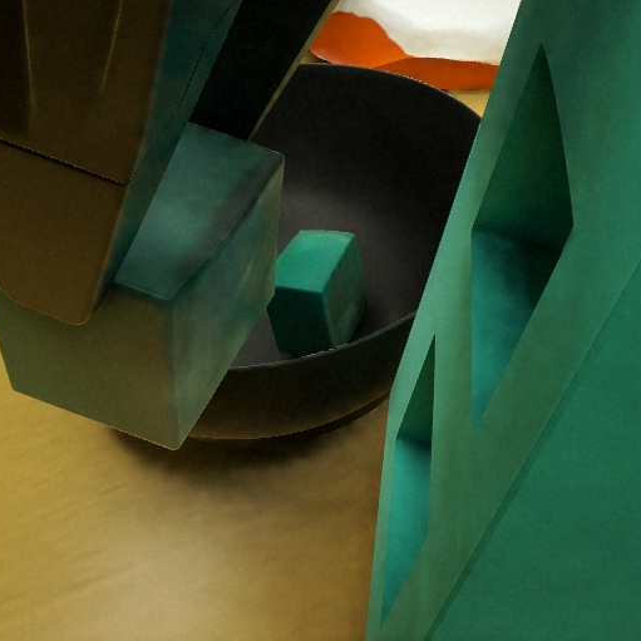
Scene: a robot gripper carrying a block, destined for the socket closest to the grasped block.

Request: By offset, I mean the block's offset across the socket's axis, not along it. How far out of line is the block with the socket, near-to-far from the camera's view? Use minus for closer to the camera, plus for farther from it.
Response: +12.9 mm
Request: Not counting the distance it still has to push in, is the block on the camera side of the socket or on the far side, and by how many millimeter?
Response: On the far side, 12.9 mm.
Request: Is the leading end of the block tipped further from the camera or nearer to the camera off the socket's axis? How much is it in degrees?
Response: nearer, 10°
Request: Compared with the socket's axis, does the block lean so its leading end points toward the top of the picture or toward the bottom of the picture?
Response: down
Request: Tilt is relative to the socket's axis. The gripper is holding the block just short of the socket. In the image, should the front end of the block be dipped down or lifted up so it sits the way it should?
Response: up
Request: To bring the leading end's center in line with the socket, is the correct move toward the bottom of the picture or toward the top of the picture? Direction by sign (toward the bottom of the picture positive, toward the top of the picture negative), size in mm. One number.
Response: -17.9
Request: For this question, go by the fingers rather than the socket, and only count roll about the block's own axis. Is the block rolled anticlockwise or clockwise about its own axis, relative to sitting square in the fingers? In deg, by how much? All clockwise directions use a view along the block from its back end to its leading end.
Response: clockwise, 1°
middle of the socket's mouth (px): [508, 229]
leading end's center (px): [241, 298]
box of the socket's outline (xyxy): [470, 26, 575, 445]
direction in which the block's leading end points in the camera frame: [0.95, 0.30, -0.10]
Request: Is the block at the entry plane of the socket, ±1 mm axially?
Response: no
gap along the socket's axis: 35.4 mm
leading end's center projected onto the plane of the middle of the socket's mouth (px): [466, 344]
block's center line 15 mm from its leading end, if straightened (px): [142, 278]
